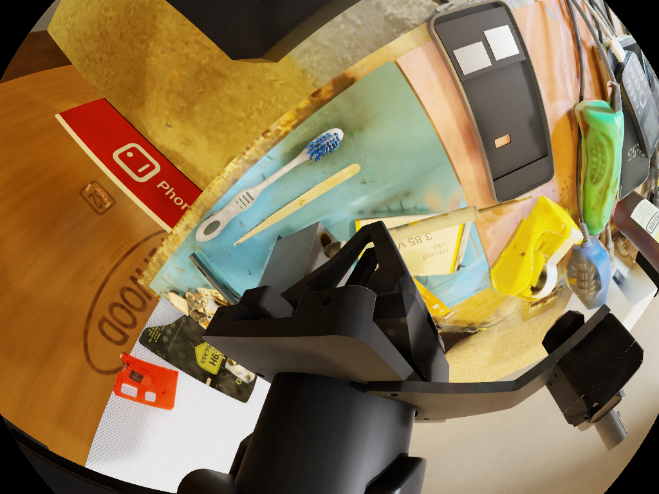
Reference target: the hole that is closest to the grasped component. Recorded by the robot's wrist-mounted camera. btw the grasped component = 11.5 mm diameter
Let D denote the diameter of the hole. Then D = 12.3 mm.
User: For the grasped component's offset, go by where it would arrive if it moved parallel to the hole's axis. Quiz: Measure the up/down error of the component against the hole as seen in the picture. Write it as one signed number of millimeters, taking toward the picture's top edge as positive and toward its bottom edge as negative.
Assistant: -7 mm
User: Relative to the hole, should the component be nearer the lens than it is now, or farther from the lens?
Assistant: Farther
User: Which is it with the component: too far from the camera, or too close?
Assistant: Too close to the camera, 4 mm.
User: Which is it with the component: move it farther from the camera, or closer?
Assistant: Move it farther from the camera, 4 mm.
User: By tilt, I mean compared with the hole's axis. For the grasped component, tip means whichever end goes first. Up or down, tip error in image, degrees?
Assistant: Up 4°
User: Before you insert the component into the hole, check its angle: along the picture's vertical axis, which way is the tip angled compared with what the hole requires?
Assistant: Up
